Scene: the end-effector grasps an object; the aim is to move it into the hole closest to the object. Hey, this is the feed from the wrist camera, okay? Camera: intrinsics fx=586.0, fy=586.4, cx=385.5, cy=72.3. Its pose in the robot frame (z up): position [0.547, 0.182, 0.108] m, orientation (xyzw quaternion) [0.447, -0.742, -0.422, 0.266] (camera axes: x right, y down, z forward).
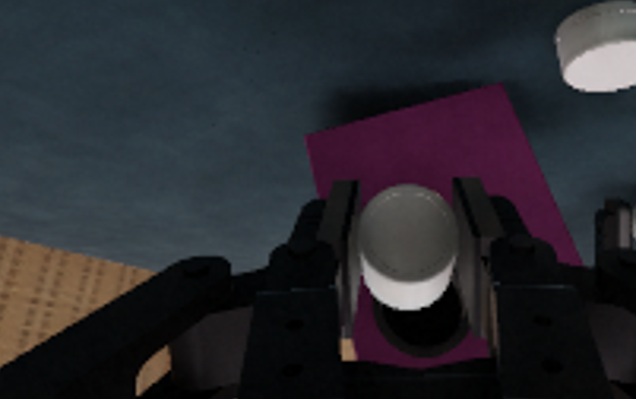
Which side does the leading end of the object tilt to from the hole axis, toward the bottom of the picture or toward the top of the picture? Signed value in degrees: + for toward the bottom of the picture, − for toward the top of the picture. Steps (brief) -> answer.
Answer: Leading end at x=406, y=262
20 mm back along its center line: x=408, y=238
If it were straight, that would be at x=407, y=244
The difference has a component of 6.7 px toward the top of the picture
At about 4.07 px/mm, that's 6.7 / 4.07 = 1.6 mm
Its back end leans asin(1.6 / 20) = 5° that way, so its leading end points toward the bottom of the picture
=> 5
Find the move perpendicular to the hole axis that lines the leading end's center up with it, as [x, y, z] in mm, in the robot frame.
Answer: [-2.1, -4.5, 6.3]
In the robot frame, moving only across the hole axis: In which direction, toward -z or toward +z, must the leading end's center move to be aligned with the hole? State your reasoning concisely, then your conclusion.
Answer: Move to the right ≈ 5.1 mm, along [-0.43, -0.90, 0.02]
Move toward the bottom of the picture ≈ 6.2 mm, along [0.01, 0.02, 1.00]
z: 5.1 × 0.02 + 6.2 × 1.0 = 6.3 mm
=> +z
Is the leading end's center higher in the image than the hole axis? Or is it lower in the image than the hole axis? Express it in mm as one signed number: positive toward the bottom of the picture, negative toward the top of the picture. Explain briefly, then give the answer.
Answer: Leading end at x=406, y=262, hole at x=423, y=300
Gap along the axis ≈ 23.7 mm
Pushed straight in, it lands at x=406, y=279
Its miss has a component of 21.1 px toward the top of the picture
Scale that way ≈ 3.4 px/mm
Offset = 21.1 / 3.4 = 6.2 mm
=> -6.2
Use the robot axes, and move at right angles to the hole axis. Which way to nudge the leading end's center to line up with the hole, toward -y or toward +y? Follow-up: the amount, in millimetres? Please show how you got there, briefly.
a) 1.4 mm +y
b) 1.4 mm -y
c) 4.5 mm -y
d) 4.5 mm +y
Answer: Move to the right ≈ 5.1 mm, along [-0.43, -0.90, 0.02]
Move toward the bottom of the picture ≈ 6.2 mm, along [0.01, 0.02, 1.00]
y: 5.1 × -0.9 + 6.2 × 0.02 = -4.5 mm
=> c
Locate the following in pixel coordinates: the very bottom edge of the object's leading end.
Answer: x=407, y=310
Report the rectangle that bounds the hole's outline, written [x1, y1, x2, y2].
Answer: [381, 257, 465, 346]
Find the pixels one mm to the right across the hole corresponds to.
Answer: 3.3
